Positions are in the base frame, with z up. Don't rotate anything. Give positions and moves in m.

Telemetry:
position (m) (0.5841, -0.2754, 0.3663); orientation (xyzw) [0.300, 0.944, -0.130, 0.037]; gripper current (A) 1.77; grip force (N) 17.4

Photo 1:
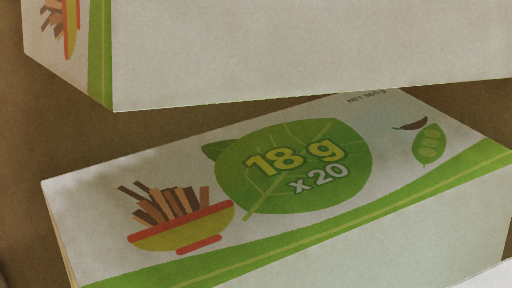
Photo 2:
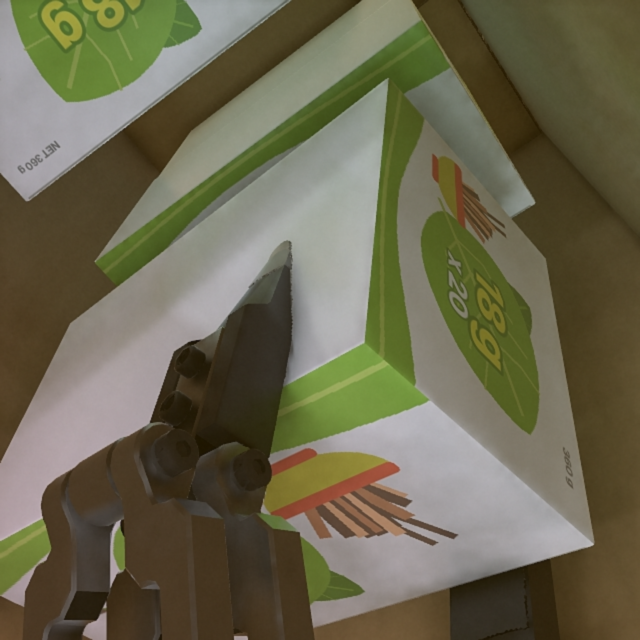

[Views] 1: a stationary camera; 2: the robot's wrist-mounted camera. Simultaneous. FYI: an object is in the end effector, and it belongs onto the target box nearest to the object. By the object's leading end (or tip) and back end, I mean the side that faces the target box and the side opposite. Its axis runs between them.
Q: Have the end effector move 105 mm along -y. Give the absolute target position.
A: (0.5841, -0.3804, 0.3663)
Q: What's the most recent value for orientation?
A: [0.300, 0.944, -0.130, 0.037]
